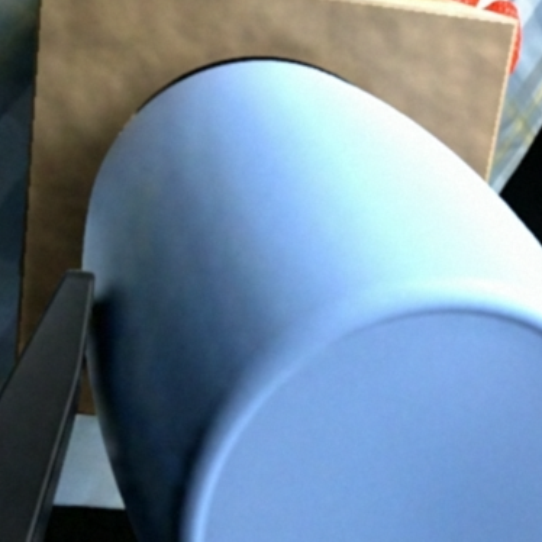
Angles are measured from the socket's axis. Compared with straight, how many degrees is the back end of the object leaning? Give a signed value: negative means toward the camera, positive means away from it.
-4°
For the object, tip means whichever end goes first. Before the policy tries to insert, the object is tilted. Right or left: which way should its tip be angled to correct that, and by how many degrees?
Right, 10 degrees
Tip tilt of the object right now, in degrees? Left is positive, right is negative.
+10°
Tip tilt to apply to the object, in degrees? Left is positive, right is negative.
-10°
